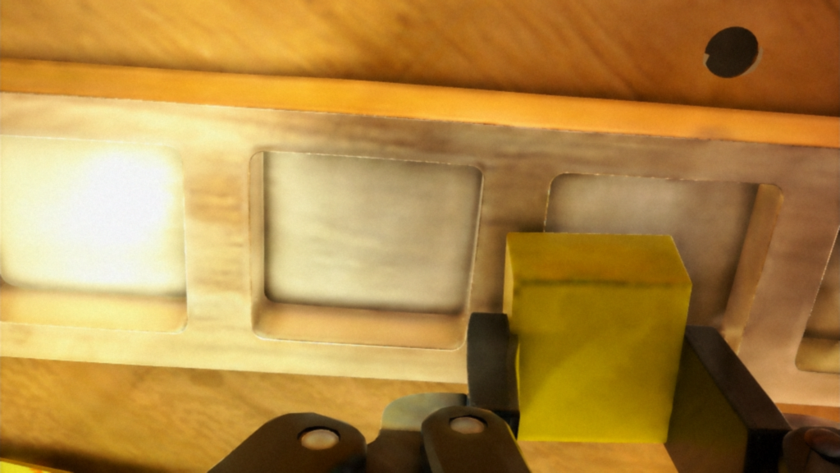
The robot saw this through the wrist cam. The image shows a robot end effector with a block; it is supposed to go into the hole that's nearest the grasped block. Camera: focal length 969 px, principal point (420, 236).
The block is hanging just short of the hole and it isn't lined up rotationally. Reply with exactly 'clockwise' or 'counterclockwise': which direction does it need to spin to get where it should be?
clockwise
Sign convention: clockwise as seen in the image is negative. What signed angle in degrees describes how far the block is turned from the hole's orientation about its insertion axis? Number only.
3
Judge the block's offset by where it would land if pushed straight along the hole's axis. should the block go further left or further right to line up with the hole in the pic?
further right
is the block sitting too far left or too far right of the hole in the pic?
too far left
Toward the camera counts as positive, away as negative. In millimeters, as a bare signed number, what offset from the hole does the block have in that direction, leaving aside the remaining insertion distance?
-1.9
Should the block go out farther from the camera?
No
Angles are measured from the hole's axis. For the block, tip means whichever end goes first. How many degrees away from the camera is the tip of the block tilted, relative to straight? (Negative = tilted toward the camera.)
2°
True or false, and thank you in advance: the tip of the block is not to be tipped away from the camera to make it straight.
True
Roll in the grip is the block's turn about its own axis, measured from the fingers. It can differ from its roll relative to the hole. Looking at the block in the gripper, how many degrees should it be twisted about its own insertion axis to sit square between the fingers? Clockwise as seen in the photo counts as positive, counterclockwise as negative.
3°
